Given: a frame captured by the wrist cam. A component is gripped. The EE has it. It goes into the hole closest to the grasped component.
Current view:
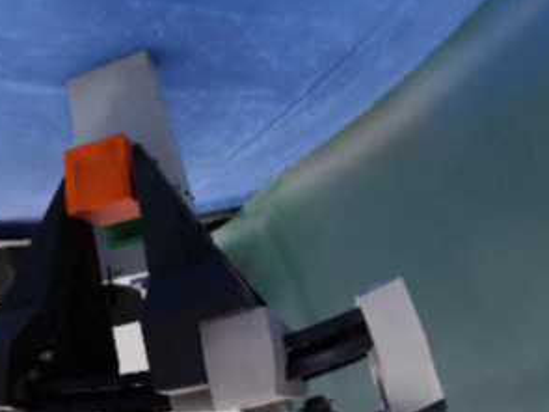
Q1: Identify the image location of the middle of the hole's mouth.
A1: (134, 209)
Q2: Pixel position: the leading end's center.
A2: (124, 190)
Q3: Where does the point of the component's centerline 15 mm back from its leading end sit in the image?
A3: (107, 180)
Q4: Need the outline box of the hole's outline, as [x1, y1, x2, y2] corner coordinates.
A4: [104, 174, 168, 242]
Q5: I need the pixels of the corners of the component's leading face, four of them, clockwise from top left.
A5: (94, 170), (149, 154), (158, 213), (99, 226)
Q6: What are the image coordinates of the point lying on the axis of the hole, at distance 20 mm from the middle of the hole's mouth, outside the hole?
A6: (118, 202)
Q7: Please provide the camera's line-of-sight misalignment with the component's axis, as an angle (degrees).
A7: 30
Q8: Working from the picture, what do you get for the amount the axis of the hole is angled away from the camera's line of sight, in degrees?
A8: 21
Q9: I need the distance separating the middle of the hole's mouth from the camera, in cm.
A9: 19.4 cm
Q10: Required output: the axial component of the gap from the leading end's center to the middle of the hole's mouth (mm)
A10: 27.5
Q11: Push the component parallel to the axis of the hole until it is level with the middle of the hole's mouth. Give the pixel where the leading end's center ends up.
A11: (146, 201)
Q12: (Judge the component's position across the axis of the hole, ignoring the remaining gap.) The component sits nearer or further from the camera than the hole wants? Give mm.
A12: Nearer, 3.5 mm.
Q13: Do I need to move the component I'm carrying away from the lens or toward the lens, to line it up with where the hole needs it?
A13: I need to move it away from the lens.
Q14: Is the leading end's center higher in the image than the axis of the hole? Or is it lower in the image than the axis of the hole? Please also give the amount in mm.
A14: 5.3 mm higher
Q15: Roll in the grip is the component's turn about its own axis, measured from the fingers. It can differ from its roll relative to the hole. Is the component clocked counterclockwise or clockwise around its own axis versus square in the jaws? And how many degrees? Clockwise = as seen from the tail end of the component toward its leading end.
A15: 5° clockwise
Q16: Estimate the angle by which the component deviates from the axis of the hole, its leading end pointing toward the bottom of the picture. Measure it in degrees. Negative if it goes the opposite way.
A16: +1
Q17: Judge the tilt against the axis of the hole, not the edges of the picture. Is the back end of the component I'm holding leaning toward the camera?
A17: No.
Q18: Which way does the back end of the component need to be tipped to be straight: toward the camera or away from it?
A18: The back end needs to be tipped toward the camera.
